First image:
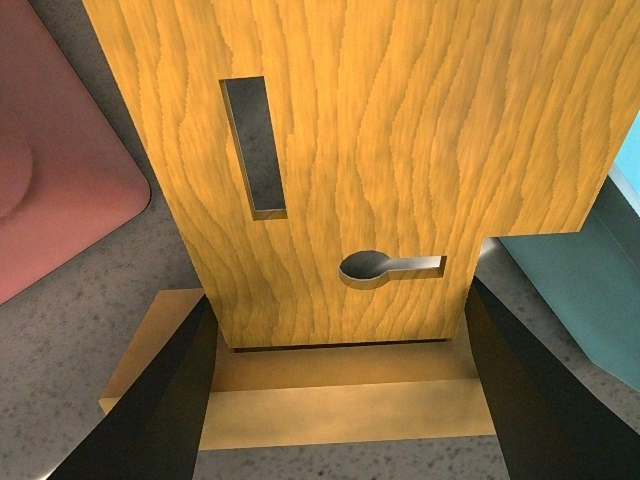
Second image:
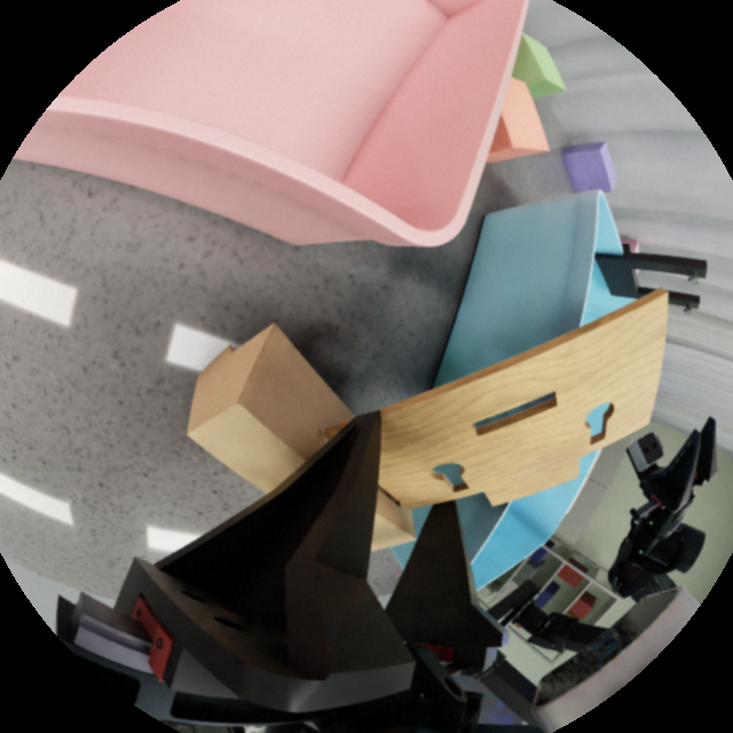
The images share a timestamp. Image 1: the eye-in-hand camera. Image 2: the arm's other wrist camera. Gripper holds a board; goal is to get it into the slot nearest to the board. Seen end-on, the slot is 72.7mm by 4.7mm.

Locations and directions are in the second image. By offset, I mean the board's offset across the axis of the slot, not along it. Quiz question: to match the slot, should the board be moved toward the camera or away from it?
Away from it

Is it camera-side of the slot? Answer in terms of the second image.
Yes.

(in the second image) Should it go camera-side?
No.

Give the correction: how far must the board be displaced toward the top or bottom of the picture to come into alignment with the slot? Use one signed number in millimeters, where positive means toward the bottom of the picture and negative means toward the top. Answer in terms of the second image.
-2 mm

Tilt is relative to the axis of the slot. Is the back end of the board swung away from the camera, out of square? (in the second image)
No

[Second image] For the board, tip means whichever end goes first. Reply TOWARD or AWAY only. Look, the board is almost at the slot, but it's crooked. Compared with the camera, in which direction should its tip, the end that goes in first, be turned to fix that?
TOWARD

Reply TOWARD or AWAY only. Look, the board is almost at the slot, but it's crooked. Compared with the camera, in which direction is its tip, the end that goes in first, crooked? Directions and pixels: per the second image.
AWAY

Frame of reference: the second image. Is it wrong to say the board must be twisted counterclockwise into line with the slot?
No

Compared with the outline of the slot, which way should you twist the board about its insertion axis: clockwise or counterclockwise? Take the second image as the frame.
Twist it counterclockwise.

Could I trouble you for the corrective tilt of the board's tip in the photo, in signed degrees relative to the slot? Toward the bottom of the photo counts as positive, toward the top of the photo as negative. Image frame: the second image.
+6°

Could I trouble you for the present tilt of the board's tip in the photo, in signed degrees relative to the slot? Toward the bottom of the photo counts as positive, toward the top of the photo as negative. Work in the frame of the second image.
-6°

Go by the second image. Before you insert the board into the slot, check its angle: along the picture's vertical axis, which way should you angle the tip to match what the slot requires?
Down
